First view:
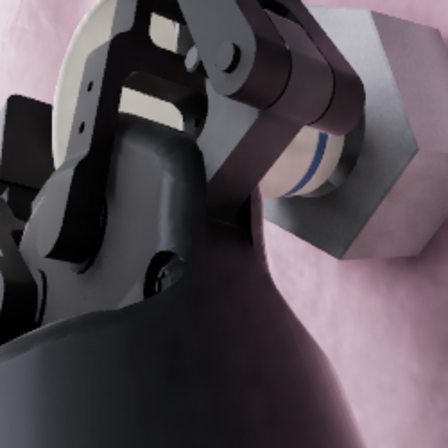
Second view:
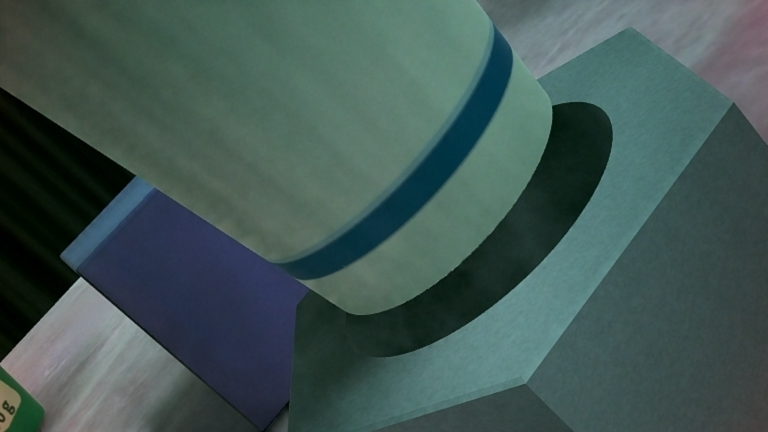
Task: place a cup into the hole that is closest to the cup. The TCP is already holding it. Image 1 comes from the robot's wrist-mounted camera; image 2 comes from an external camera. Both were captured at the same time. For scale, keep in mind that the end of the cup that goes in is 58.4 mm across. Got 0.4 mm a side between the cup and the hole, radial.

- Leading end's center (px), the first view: (288, 121)
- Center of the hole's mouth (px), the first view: (302, 114)
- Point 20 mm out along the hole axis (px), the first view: (265, 109)
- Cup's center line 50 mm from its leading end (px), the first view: (192, 108)
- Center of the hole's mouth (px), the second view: (470, 222)
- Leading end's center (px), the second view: (436, 195)
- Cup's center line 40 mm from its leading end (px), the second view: (268, 39)
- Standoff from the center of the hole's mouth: 0.007 m
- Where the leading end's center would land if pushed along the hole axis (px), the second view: (461, 221)
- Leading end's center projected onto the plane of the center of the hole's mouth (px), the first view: (300, 122)
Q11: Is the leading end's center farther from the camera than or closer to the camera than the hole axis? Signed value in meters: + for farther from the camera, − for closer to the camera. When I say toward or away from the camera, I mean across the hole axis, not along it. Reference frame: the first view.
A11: +0.001
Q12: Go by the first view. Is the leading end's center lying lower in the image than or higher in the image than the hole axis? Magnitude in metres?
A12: Lower, 0.003 m
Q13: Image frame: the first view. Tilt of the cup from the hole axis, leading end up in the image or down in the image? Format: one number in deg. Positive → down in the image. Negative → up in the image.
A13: +1
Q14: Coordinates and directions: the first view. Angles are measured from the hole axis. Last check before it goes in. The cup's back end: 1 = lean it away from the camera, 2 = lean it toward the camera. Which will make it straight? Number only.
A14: 1
